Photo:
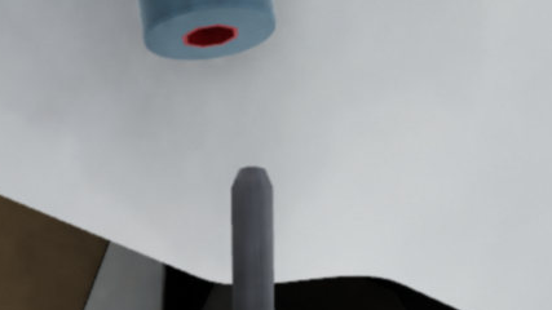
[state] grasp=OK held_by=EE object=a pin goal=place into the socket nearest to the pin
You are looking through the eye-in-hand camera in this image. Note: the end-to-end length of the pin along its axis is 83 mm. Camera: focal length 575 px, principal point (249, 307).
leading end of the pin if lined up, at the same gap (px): (230, 172)
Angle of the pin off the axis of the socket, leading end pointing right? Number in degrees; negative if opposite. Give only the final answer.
7.6
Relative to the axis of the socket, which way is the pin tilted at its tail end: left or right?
left
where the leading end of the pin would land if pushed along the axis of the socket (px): (232, 33)
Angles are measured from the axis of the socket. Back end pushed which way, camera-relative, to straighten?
Away from the camera.
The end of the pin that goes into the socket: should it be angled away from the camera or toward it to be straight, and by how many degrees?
Toward the camera, 4.3°
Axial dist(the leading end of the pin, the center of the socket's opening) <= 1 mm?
no
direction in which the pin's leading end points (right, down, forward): [-0.01, -1.00, -0.03]
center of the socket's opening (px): (210, 36)
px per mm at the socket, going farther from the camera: 2.0
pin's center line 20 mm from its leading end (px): (253, 272)
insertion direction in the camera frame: [-0.14, -0.98, -0.10]
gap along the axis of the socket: 25.4 mm
